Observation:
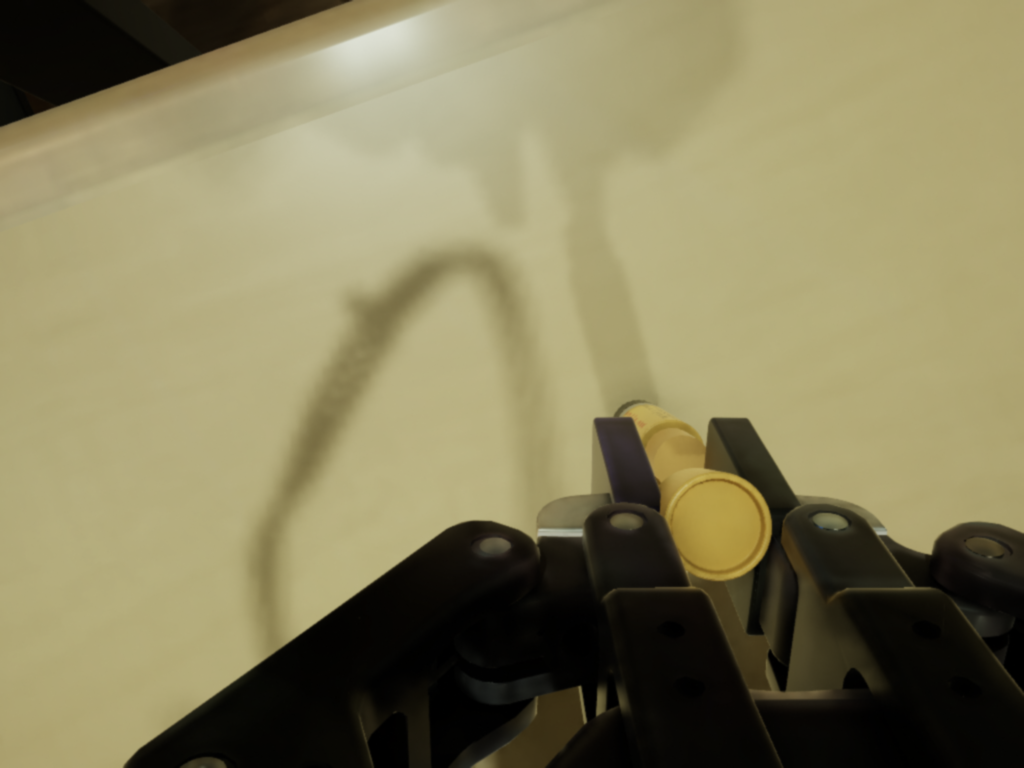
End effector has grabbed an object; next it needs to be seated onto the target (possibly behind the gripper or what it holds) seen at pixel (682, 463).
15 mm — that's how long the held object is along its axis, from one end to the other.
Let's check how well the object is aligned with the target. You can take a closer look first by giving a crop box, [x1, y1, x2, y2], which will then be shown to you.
[550, 390, 760, 600]
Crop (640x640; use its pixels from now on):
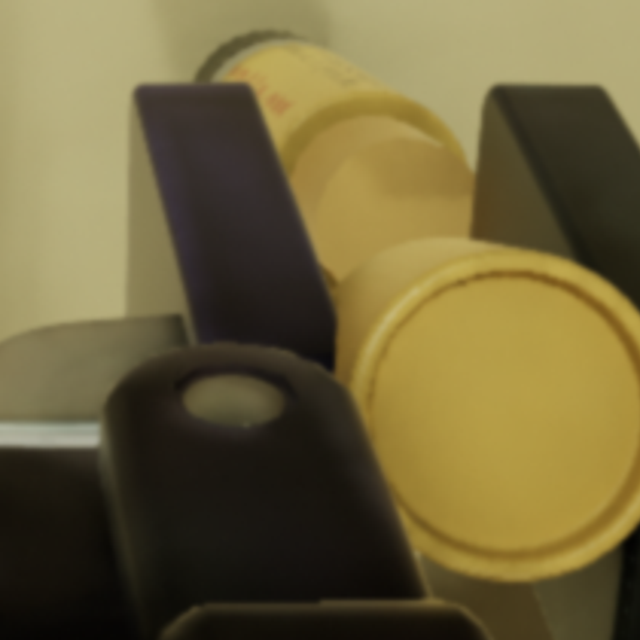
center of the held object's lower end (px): [445, 386]
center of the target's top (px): [403, 224]
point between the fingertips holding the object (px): [355, 234]
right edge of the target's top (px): [490, 224]
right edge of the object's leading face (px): [593, 385]
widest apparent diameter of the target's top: 175 px
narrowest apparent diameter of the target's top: 168 px
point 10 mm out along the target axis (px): [433, 248]
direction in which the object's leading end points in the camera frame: [-0.01, 0.05, 1.00]
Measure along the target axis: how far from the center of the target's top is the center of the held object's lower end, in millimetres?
Hard to tell when looking along the axis: roughly 34 to 54 mm. A look from the side would help.
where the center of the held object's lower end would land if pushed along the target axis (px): [317, 251]
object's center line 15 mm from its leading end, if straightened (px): [510, 455]
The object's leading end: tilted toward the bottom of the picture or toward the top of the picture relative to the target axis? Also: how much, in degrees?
down, 7°
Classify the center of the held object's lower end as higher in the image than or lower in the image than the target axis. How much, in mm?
lower, 1.8 mm
